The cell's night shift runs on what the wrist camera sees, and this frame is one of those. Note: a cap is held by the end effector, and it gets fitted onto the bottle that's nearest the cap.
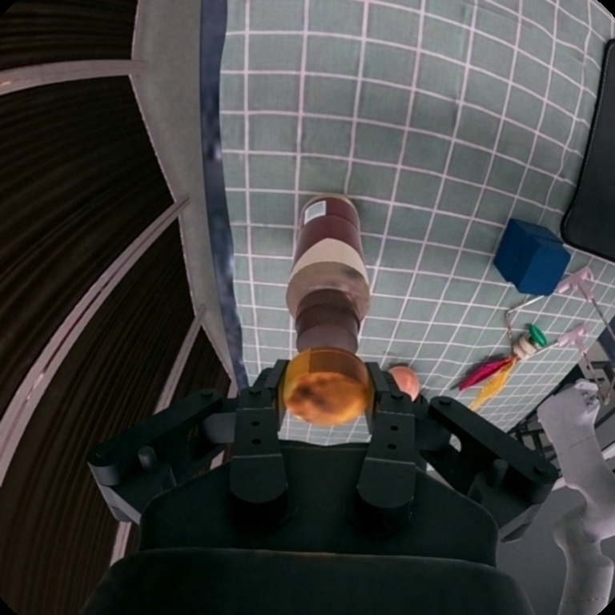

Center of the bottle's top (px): (327, 347)
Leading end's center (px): (326, 377)
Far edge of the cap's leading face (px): (326, 402)
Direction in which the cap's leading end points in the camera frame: [0.07, -0.52, 0.85]
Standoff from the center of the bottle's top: 22 mm
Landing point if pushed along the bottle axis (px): (327, 343)
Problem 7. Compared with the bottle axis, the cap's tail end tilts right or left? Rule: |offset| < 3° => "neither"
neither
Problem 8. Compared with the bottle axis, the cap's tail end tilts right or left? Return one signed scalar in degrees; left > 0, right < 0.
1
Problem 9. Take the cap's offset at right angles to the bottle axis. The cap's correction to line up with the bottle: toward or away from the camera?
Away
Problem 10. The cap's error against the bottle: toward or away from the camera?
Toward
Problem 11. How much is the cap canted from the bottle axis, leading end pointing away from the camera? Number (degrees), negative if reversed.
10
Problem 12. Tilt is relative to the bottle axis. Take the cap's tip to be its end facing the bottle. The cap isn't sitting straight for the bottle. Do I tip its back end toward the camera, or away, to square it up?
Away
